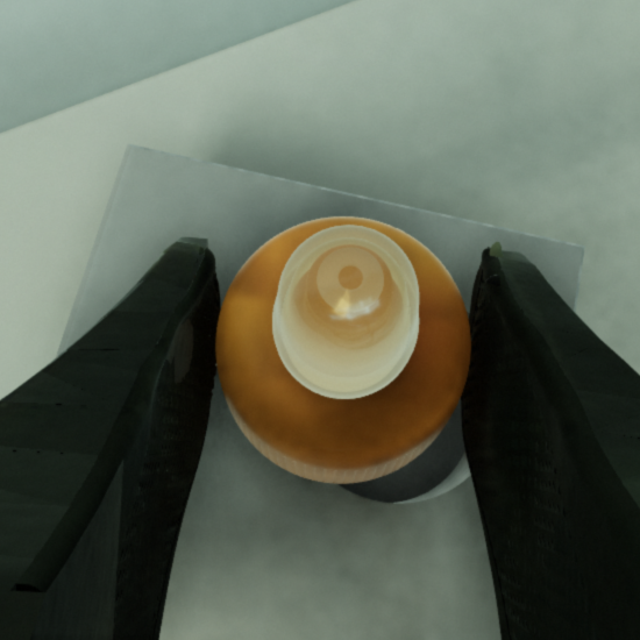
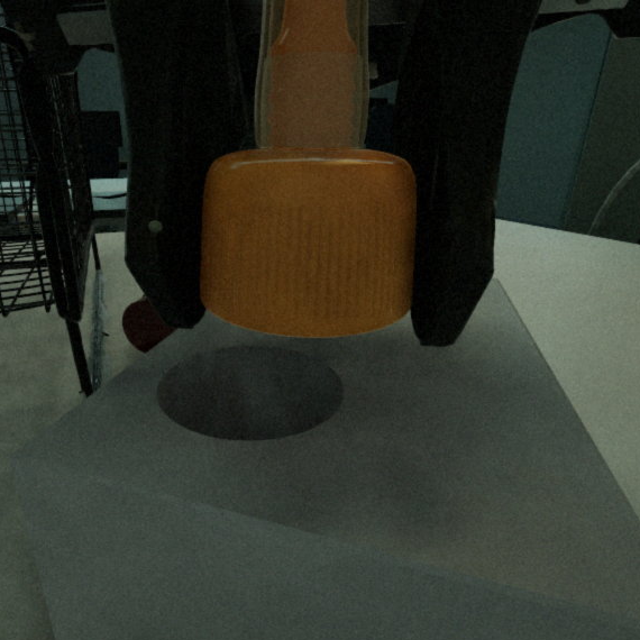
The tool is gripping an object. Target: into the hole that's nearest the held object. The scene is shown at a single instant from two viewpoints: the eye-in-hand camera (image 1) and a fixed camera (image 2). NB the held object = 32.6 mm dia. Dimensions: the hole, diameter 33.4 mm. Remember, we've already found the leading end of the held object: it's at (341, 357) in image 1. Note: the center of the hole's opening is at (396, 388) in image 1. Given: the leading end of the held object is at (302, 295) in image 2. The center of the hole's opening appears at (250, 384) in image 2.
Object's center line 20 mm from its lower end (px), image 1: (342, 327)
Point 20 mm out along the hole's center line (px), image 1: (408, 370)
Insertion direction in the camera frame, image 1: [-0.02, 0.33, 0.94]
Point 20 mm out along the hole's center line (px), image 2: (248, 277)
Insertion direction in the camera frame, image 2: [0.01, 0.93, 0.37]
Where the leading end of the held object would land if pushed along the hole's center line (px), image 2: (299, 392)
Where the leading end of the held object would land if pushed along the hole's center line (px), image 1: (338, 375)
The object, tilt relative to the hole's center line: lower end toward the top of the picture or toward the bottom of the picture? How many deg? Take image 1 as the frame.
1° down
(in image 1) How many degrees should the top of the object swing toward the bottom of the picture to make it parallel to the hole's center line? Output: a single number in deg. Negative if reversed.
1
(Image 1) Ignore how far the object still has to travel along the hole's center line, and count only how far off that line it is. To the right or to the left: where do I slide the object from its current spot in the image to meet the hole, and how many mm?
To the right, 8.9 mm
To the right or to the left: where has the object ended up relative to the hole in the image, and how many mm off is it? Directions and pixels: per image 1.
To the left, 8.9 mm
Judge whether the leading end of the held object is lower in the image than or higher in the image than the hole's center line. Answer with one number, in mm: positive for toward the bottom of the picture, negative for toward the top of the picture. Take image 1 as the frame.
-2.0
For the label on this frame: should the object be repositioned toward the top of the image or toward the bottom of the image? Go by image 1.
Bottom
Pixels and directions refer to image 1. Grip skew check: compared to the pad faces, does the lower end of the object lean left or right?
Right
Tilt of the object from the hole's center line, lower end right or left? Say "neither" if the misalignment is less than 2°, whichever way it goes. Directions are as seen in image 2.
neither
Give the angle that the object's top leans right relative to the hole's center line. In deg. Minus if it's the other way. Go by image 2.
1
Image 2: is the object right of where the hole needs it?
yes
